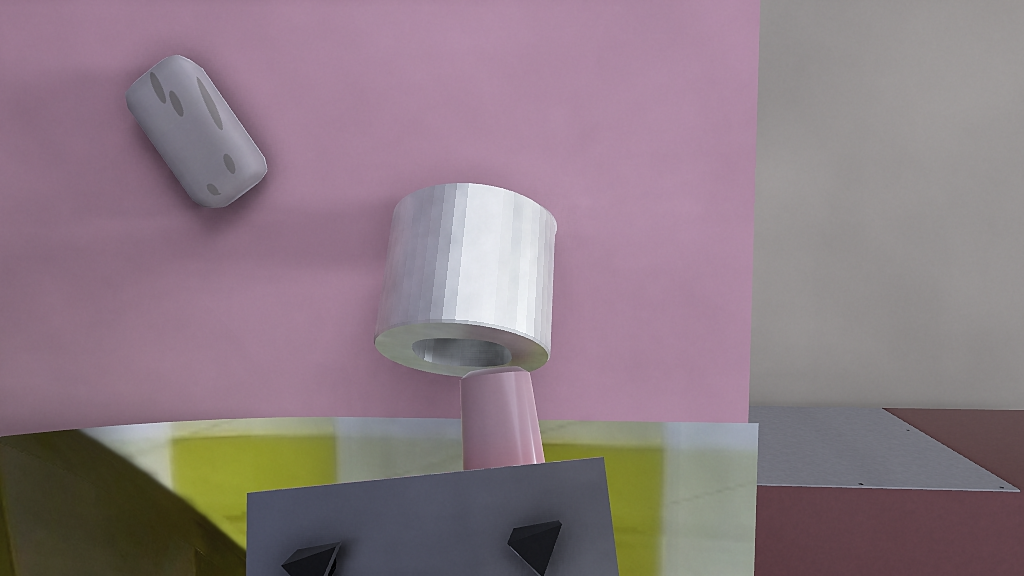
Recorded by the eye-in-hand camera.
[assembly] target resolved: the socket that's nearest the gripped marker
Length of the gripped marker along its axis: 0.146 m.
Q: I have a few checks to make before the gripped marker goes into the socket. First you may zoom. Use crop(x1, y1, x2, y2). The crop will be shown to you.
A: crop(310, 250, 610, 550)
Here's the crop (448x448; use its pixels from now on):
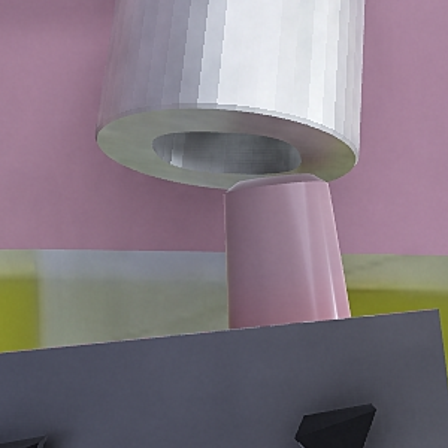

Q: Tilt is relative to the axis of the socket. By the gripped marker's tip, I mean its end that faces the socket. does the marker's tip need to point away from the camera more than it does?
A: yes

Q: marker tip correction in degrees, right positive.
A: 10

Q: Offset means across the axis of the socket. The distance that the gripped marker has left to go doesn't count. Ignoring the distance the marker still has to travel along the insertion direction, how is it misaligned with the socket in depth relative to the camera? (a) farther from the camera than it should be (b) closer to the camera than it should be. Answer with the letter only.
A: a

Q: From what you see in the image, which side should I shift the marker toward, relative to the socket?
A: The left

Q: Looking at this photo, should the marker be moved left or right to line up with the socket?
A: It should be moved left.

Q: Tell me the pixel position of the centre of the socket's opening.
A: [227, 154]

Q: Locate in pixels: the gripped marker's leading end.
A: [275, 180]

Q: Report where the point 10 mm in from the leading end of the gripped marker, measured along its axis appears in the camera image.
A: [282, 246]

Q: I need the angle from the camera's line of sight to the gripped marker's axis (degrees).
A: 83

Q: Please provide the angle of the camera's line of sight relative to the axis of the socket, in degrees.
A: 72

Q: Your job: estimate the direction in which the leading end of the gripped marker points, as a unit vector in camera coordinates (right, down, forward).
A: [-0.11, -0.96, 0.24]

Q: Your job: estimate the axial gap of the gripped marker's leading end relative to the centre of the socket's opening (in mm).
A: 2.8

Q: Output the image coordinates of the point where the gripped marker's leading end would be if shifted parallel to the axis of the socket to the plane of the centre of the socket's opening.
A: [276, 162]
